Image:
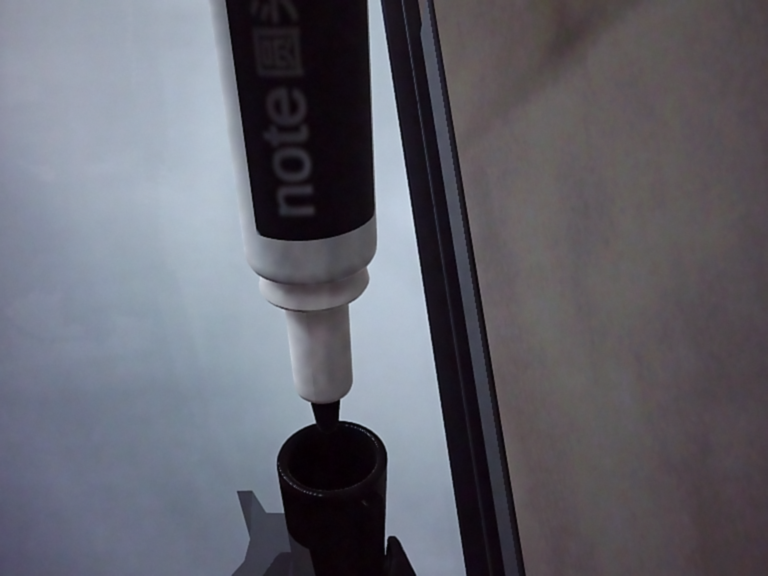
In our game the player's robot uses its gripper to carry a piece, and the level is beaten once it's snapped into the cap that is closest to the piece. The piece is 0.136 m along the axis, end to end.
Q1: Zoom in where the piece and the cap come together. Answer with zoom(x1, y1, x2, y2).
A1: zoom(150, 150, 490, 490)
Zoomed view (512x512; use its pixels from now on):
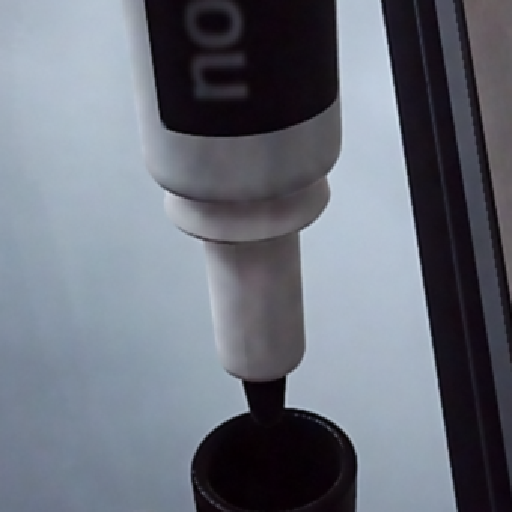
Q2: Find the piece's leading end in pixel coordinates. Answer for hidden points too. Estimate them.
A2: (268, 423)
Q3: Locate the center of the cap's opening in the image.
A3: (274, 460)
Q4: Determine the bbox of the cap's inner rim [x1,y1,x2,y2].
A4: [205, 415, 342, 510]
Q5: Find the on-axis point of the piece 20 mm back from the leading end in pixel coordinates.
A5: (250, 229)
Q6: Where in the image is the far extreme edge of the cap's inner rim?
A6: (271, 414)
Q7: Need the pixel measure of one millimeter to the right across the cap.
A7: 11.7
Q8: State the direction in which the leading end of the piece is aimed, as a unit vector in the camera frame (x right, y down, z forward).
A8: [0.03, 0.86, 0.51]
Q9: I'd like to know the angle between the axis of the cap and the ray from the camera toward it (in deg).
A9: 47
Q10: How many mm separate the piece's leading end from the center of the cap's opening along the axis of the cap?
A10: 1.6 mm
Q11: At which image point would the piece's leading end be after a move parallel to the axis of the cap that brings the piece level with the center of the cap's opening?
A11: (269, 437)
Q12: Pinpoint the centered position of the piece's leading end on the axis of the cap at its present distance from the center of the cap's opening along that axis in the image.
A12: (273, 446)
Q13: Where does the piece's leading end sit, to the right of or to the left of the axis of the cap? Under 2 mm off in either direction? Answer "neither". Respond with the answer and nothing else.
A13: neither
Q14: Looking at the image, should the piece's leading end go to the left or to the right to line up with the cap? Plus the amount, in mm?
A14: 0.3 mm right
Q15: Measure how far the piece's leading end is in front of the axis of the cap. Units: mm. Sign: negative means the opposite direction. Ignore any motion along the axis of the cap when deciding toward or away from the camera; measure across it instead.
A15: -2.9
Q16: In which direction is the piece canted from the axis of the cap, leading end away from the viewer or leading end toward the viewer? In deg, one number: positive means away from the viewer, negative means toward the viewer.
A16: 0
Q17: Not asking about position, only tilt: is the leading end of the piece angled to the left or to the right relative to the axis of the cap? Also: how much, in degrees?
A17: 1° right
